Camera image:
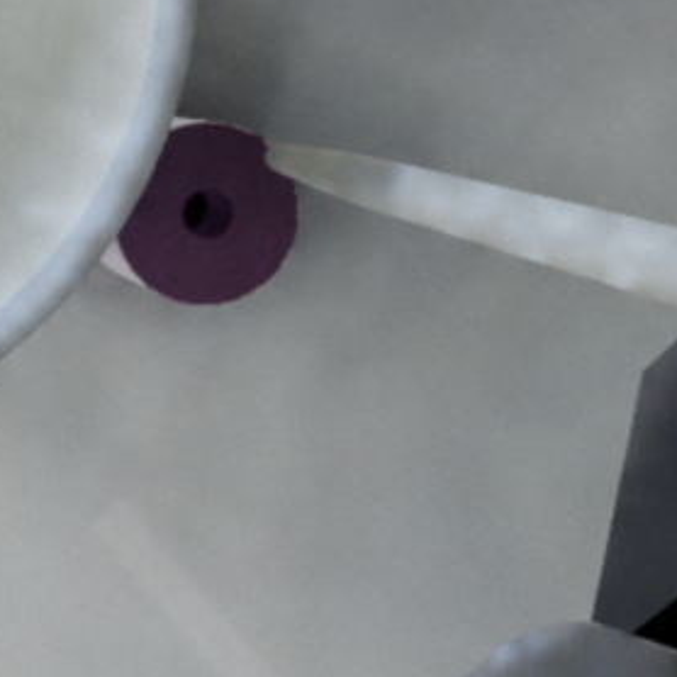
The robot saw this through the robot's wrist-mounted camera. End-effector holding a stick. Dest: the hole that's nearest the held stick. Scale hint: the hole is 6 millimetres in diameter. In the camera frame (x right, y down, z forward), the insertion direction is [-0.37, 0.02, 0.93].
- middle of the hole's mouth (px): (208, 213)
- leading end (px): (277, 156)
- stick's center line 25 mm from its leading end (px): (321, 168)
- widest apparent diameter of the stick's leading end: 28 px
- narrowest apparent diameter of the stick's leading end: 27 px
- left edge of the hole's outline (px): (183, 214)
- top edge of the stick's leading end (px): (277, 142)
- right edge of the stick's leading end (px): (291, 156)
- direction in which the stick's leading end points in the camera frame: [-0.37, 0.00, 0.93]
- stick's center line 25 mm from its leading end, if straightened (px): (323, 163)
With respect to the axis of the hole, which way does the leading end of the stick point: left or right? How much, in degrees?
0°
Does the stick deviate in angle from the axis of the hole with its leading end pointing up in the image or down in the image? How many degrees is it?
1° up
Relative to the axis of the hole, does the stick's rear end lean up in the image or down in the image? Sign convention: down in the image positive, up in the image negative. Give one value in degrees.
1
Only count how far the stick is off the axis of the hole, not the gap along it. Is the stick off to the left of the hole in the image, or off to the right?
It's off to the right.
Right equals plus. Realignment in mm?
-7.2 mm
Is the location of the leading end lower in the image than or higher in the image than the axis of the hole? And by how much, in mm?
7.1 mm higher
